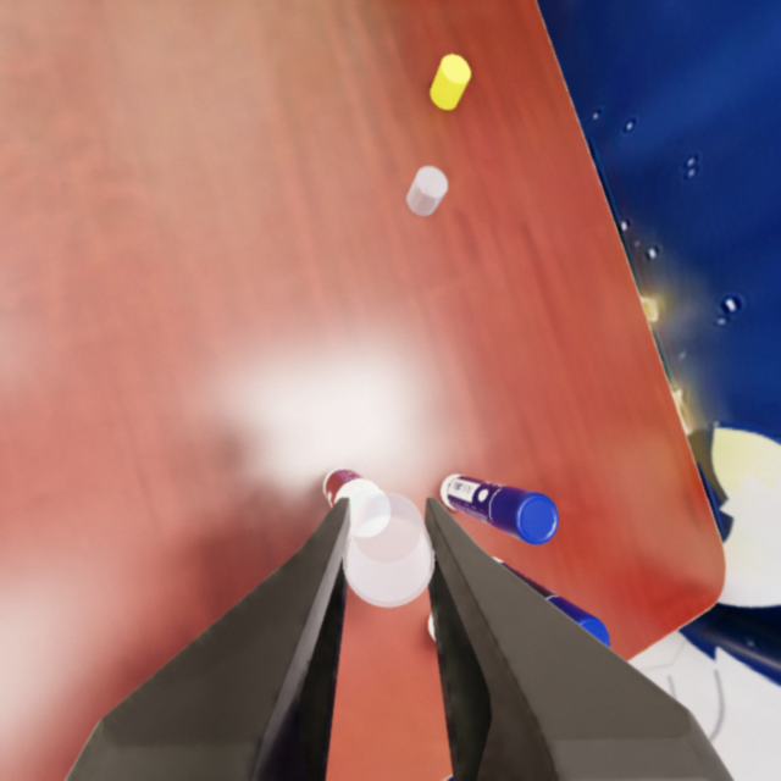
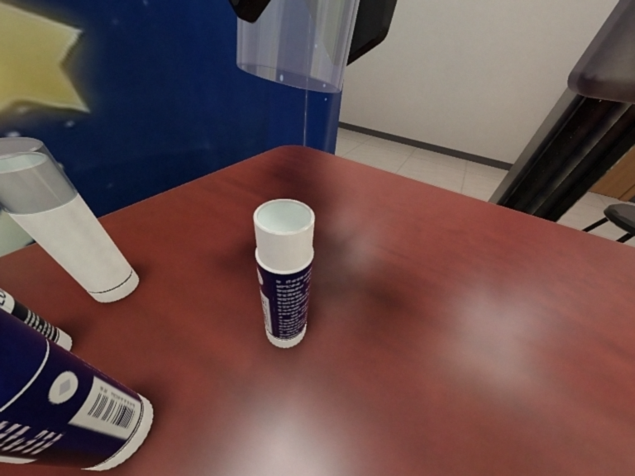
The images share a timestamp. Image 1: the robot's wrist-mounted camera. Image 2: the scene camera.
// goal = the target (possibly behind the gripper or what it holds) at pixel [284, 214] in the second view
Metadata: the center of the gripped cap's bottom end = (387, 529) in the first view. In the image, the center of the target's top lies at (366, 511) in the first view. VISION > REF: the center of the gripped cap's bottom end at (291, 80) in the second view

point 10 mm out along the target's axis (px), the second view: (284, 190)
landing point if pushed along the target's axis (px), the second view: (290, 216)
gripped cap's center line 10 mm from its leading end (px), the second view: (297, 26)
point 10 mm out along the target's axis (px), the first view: (371, 516)
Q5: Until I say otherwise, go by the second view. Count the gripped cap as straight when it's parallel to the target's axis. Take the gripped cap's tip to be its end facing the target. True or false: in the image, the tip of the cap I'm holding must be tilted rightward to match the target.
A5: True
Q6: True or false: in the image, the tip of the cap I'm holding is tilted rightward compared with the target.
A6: False
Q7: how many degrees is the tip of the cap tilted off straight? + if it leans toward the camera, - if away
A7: +12°
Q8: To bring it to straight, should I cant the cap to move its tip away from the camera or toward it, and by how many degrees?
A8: Tip away from the camera, 12°
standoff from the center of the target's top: 41 mm
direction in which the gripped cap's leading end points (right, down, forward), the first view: [-0.03, 0.02, 1.00]
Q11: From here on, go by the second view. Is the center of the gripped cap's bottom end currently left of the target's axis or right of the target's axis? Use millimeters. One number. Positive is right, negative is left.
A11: +2
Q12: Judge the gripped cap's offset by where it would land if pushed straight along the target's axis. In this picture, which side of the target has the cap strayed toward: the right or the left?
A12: It has strayed toward the right.
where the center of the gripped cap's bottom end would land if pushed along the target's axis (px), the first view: (364, 506)
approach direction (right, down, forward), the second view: [-0.09, 0.75, 0.66]
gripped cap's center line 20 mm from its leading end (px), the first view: (388, 554)
